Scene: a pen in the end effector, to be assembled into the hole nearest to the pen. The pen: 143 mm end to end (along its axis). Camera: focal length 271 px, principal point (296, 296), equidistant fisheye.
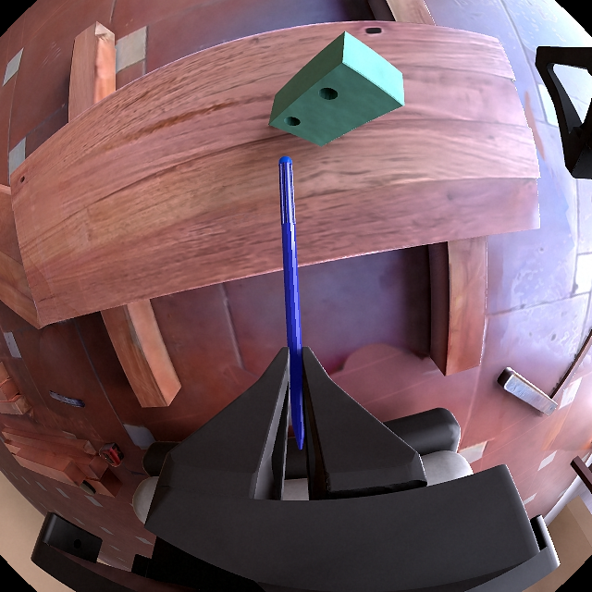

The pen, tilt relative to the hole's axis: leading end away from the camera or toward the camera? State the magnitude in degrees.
away, 7.4°
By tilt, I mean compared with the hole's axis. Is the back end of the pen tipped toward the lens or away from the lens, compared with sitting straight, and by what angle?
Toward the lens, 7.4°
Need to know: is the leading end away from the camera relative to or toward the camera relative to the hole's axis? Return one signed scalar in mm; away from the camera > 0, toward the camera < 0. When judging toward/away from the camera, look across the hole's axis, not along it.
-7.5
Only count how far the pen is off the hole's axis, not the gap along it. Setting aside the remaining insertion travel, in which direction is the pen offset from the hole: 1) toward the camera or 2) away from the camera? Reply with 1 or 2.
1
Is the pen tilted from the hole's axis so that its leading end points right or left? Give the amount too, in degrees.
left, 9.7°
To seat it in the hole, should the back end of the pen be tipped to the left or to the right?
left
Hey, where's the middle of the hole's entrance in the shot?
(292, 121)
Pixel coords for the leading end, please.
(285, 158)
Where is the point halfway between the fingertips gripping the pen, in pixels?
(295, 357)
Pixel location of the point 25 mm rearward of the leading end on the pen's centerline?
(287, 201)
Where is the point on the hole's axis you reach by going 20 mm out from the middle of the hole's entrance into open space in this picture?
(287, 149)
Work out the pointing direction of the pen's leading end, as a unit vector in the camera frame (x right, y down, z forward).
[-0.05, -1.00, 0.08]
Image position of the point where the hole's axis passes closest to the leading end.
(284, 165)
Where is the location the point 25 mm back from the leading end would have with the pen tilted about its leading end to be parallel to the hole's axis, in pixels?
(277, 203)
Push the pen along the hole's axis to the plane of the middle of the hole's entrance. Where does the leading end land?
(292, 114)
